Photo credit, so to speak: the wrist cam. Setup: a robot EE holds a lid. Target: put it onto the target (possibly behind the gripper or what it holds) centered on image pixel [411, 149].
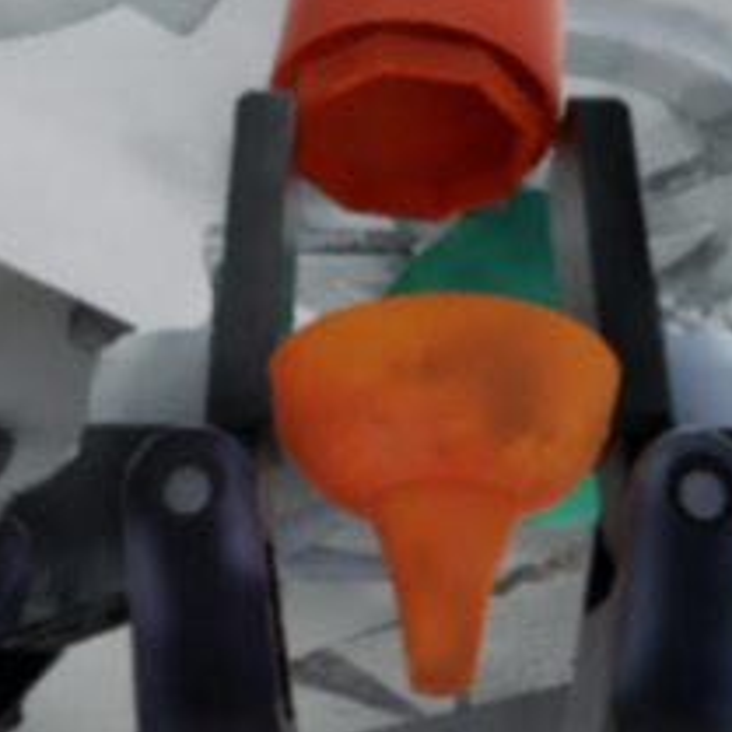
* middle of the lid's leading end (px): [440, 382]
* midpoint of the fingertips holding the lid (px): [430, 132]
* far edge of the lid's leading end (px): [437, 458]
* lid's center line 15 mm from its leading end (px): [448, 527]
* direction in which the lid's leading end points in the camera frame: [-0.01, -0.77, 0.63]
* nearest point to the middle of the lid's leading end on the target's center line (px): [404, 374]
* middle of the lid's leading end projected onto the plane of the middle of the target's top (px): [443, 158]
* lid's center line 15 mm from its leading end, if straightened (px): [439, 528]

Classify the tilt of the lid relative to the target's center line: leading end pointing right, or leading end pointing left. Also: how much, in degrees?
3° left
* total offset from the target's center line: 4.0 mm
